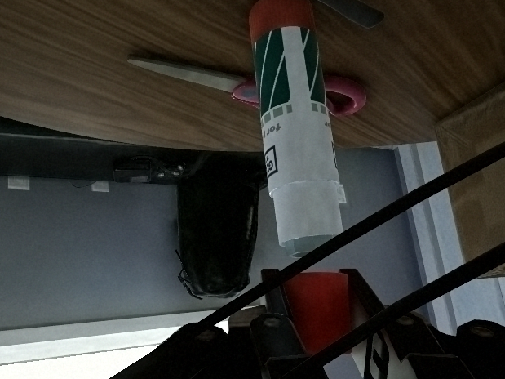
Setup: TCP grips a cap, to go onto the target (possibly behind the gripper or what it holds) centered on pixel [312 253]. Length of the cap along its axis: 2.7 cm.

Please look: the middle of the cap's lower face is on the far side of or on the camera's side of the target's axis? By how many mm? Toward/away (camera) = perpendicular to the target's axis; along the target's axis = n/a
Hard to tell from this view: probably between 2.0 mm to the camera's side and 10.0 mm to the far side. A closer look or another angle would help.
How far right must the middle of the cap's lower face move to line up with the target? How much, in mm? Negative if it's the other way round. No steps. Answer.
1.8
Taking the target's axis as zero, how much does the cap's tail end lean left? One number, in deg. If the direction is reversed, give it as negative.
4
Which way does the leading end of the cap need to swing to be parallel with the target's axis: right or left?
left
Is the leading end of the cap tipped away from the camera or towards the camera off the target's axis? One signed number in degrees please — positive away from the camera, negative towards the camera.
2
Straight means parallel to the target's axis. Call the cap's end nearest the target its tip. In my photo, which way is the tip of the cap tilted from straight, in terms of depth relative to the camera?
Away from the camera
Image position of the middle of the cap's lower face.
(310,277)
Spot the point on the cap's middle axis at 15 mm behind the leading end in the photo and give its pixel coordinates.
(313,319)
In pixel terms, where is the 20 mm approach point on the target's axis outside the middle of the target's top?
(320,309)
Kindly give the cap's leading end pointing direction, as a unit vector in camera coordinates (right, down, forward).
[-0.01, -0.97, 0.26]
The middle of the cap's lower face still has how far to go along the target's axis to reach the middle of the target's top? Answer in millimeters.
8.2 mm
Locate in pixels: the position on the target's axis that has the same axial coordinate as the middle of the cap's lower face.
(315,276)
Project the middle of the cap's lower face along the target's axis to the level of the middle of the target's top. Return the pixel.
(307,254)
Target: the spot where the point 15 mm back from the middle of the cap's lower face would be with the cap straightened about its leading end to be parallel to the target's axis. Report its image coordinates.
(316,319)
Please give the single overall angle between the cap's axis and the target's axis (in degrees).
5
